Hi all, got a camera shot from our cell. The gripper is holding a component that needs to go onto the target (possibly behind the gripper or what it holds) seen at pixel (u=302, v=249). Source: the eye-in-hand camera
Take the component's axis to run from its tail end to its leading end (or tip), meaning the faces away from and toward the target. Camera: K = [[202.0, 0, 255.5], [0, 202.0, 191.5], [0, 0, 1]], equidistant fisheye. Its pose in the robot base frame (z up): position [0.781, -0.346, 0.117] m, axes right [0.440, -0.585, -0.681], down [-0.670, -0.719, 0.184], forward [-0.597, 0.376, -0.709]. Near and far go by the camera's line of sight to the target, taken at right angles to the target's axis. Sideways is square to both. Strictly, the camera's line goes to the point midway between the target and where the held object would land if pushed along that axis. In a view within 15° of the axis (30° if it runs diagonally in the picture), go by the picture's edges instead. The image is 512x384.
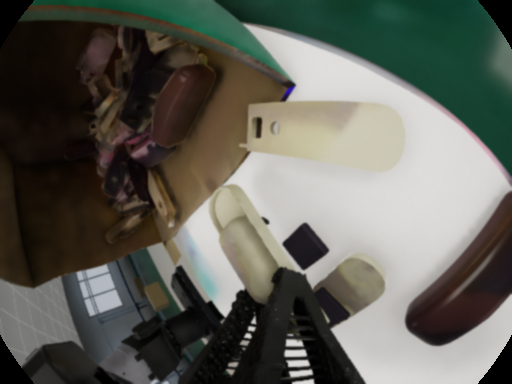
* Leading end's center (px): (268, 265)
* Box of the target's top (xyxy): [280, 224, 326, 271]
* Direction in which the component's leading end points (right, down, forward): [0.68, -0.19, 0.71]
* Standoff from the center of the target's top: 33.3 mm
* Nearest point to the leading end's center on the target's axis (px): (272, 271)
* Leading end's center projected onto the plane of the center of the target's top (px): (298, 244)
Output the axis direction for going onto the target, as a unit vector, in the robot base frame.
[0.00, 0.00, -1.00]
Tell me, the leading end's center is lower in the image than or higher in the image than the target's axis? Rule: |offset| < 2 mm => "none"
Higher
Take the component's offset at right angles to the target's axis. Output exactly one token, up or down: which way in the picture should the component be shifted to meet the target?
down
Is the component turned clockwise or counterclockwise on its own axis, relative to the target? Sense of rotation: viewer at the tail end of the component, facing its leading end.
Clockwise
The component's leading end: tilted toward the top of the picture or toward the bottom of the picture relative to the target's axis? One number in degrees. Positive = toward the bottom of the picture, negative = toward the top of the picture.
0
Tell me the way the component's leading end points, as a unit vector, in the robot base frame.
[0.00, 0.01, -1.00]
